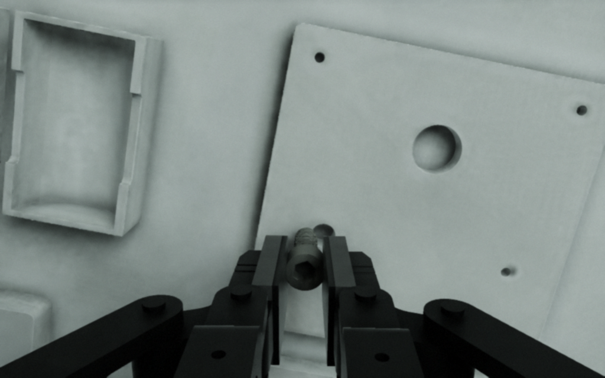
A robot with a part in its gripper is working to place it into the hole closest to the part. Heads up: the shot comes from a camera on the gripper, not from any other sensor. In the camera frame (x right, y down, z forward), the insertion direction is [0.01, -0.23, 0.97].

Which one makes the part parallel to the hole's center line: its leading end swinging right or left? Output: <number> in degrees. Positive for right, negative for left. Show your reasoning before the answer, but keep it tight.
Leading end at (306, 238)
20 mm back along its center line: (305, 261)
If it were straight, that would be at (306, 258)
The difference has a component of 0.9 px left
At about 3.19 px/mm, that's 0.9 / 3.19 = 0.3 mm
Its tail end leans asin(0.3 / 20) = 1° that way, so its leading end points right
Answer: -1
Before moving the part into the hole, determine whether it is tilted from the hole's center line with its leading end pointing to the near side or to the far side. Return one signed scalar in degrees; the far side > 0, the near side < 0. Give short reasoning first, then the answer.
Leading end at (306, 238)
20 mm back along its center line: (305, 261)
If it were straight, that would be at (306, 258)
The difference has a component of 3.2 px to the far side
At about 3.01 px/mm, that's 3.2 / 3.01 = 1.1 mm
Its tail end leans asin(1.1 / 20) = 3° that way, so its leading end points to the near side
Answer: -3
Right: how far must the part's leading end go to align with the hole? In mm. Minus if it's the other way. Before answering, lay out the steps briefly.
Leading end at (306, 238), hole at (323, 235)
Gap along the axis ≈ 3.2 mm
Pushed straight in, it lands at (306, 235)
Its miss has a component of 16.8 px left
Scale that way ≈ 2.8 px/mm
Offset = 16.8 / 2.8 = 6.0 mm
Answer: 6.0
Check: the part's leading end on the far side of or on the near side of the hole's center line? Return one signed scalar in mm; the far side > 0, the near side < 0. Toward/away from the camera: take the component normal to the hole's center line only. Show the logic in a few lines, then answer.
Leading end at (306, 238), hole at (323, 235)
Gap along the axis ≈ 3.2 mm
Pushed straight in, it lands at (306, 235)
Its miss has a component of 1.5 px to the near side
Scale that way ≈ 2.67 px/mm
Offset = 1.5 / 2.67 = 0.6 mm
Answer: -0.6
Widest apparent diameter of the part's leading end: 23 px
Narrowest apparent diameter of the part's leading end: 21 px
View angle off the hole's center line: 18°
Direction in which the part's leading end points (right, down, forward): [0.02, -0.28, 0.96]
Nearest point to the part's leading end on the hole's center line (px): (323, 238)
